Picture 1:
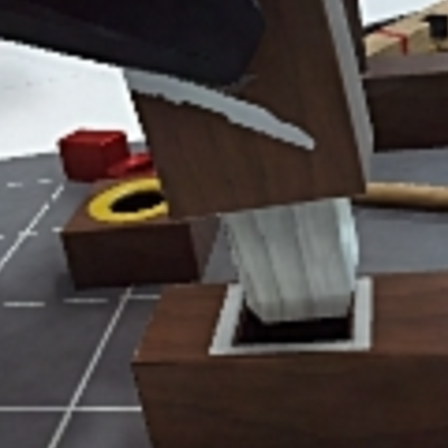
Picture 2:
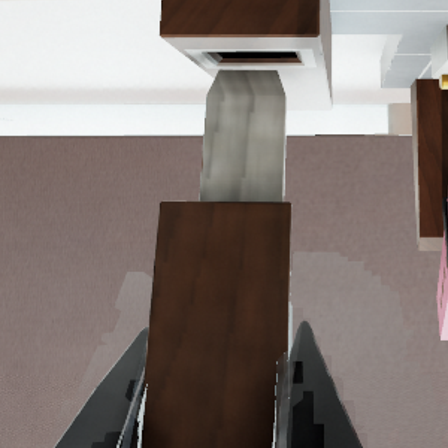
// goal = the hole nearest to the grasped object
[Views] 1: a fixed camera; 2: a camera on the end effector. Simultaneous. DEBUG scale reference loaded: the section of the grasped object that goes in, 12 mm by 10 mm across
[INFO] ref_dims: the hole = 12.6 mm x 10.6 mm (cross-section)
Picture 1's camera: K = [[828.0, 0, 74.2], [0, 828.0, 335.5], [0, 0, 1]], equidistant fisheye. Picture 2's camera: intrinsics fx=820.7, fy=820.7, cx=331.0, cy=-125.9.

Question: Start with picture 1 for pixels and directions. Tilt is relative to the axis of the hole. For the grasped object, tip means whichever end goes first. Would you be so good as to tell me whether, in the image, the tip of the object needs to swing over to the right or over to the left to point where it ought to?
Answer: It needs to swing 5.3° over to the left.
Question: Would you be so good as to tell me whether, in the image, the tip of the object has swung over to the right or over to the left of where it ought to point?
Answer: It has swung 5.3° over to the right.
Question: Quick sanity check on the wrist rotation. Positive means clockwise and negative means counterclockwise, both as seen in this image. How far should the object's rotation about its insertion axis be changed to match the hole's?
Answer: -3.5°
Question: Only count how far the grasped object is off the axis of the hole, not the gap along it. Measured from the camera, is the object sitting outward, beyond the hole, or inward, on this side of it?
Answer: Inward
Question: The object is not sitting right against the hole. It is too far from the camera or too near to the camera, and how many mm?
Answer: Too near to the camera, by 1 mm.
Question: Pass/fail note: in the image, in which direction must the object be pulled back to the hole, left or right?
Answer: Left
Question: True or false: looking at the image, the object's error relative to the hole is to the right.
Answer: True
